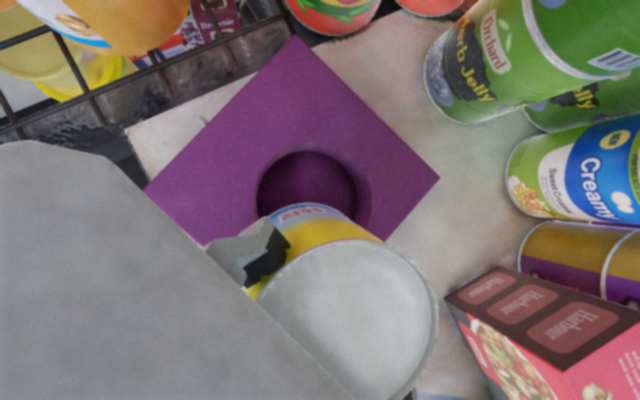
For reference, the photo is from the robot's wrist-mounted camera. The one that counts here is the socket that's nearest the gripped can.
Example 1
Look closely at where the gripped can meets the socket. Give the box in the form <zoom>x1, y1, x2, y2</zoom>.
<zoom>160, 30, 530, 400</zoom>
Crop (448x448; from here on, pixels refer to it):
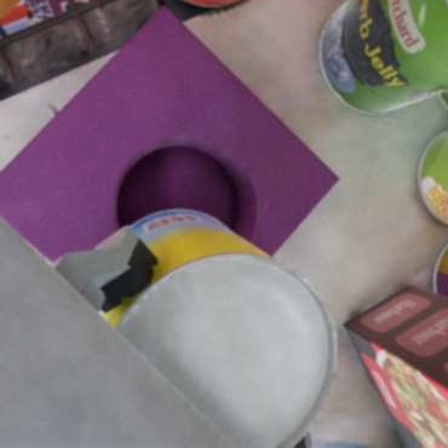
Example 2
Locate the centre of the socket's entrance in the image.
(186, 208)
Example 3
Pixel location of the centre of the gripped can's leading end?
(176, 283)
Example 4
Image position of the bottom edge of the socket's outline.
(186, 281)
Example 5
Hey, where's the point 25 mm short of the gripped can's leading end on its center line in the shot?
(187, 304)
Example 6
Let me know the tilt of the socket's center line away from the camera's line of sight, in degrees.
7
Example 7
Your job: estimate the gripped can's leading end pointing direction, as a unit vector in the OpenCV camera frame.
[-0.24, -0.16, 0.96]
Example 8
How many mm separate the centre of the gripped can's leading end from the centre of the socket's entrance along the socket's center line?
Unclear when looking along the axis: about 10 to 32 mm. A look from the side would settle it.
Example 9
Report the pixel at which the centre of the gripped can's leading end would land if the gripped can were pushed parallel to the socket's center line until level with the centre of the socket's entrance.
(173, 278)
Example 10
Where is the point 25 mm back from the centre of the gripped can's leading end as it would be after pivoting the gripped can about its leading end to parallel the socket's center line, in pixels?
(182, 296)
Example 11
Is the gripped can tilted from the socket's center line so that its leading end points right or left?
Left
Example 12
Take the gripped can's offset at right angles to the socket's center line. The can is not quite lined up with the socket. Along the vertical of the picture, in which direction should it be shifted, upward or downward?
Upward
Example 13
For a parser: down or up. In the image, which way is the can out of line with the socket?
down
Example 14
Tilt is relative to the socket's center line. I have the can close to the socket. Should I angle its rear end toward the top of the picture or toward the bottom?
Top
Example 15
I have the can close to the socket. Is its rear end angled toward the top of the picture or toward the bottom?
Bottom
